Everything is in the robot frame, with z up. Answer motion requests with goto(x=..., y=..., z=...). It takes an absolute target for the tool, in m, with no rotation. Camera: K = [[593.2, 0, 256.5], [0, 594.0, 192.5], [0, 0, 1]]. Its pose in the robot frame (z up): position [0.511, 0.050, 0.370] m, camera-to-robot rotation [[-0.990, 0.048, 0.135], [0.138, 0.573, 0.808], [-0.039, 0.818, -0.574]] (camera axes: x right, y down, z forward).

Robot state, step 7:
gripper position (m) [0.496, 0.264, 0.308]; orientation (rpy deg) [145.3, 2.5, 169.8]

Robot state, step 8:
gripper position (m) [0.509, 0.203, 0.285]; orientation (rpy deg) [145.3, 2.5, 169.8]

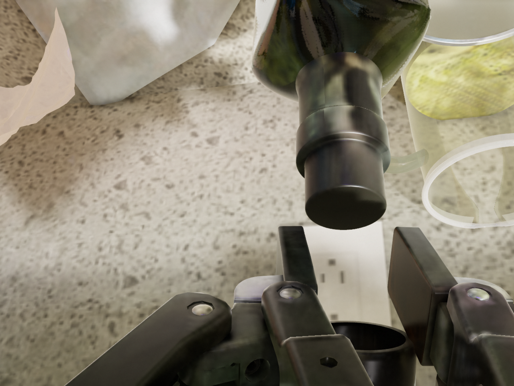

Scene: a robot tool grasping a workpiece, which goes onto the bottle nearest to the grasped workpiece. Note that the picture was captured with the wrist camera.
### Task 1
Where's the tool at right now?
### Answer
[0.509, 0.203, 0.285]

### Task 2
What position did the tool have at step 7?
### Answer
[0.496, 0.264, 0.308]

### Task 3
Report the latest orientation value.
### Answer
[145.3, 2.5, 169.8]
